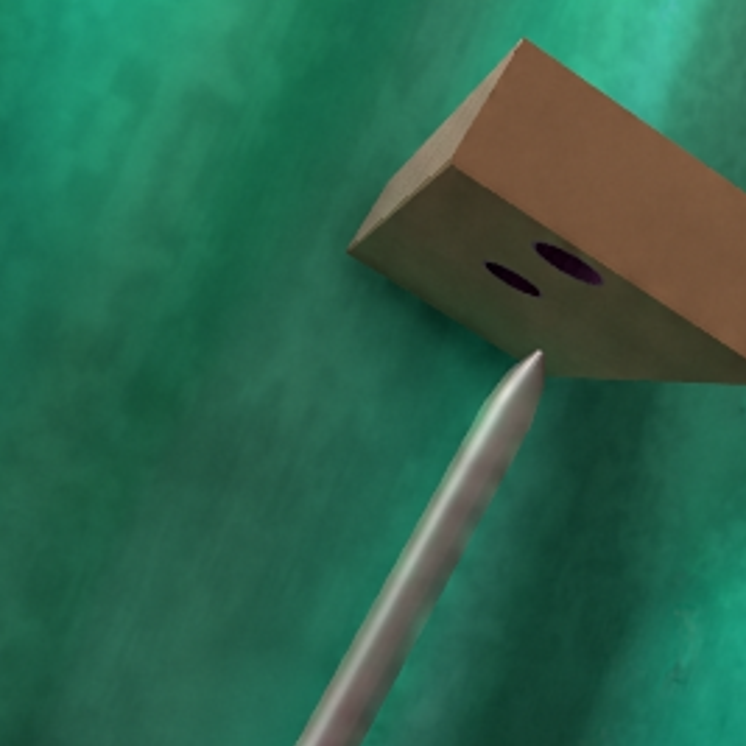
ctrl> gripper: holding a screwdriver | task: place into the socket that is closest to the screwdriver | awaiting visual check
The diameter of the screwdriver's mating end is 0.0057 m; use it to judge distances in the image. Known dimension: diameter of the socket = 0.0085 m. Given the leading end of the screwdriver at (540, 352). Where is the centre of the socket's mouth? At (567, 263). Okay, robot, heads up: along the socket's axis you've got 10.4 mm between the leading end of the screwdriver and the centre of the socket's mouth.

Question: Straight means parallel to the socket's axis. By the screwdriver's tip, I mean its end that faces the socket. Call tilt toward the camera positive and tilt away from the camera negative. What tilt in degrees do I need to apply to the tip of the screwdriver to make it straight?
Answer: +5°

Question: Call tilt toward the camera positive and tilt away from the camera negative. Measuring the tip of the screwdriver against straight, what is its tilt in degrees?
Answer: -5°

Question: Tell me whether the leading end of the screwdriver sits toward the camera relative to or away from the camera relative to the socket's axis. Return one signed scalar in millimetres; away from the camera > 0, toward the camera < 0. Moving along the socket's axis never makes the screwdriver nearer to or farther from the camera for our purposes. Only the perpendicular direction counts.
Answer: 0.5

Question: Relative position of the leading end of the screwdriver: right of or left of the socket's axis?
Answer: right

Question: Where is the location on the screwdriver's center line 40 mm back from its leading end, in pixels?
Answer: (359, 685)

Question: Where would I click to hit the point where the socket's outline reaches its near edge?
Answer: (572, 254)

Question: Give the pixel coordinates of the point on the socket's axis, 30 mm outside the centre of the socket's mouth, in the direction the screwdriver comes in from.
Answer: (435, 496)

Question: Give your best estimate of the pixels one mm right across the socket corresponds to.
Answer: 8.8

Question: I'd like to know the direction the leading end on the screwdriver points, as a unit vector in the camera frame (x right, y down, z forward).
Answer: [0.47, -0.84, 0.27]

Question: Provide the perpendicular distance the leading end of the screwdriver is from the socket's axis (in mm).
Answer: 2.4 mm
